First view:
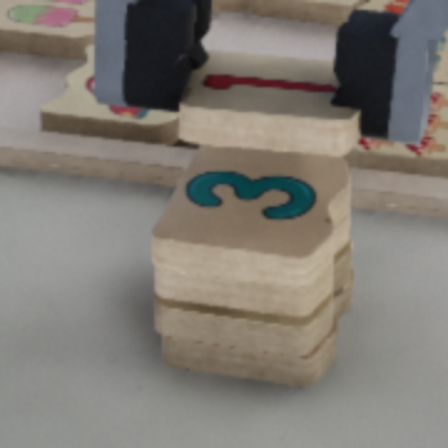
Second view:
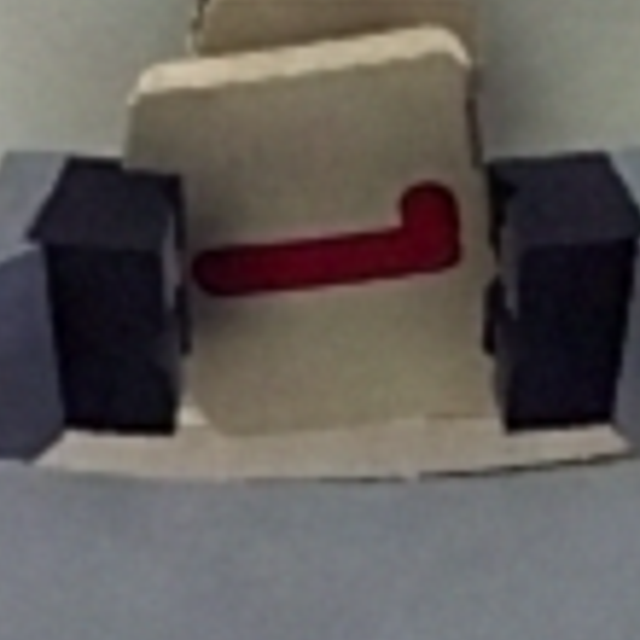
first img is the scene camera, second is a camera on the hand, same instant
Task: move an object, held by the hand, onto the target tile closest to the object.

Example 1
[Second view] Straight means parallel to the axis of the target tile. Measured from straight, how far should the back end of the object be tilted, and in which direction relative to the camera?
10°, toward the camera
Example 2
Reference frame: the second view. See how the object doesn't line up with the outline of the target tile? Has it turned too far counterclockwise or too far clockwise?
counterclockwise
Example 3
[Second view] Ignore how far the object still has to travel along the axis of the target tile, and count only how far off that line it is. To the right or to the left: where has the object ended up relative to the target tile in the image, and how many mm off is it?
To the left, 1.7 mm
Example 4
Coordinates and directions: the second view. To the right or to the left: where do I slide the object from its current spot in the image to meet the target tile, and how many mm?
To the right, 1.7 mm
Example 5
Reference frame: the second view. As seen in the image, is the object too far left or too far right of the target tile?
Too far left
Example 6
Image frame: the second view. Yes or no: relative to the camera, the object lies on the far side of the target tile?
Yes
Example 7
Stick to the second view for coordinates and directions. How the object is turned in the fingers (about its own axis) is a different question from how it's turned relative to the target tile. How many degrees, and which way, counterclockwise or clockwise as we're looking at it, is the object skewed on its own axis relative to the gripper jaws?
9 degrees counterclockwise
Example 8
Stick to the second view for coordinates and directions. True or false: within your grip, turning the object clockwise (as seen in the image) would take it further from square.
False
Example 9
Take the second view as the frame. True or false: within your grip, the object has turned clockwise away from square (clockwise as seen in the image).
False
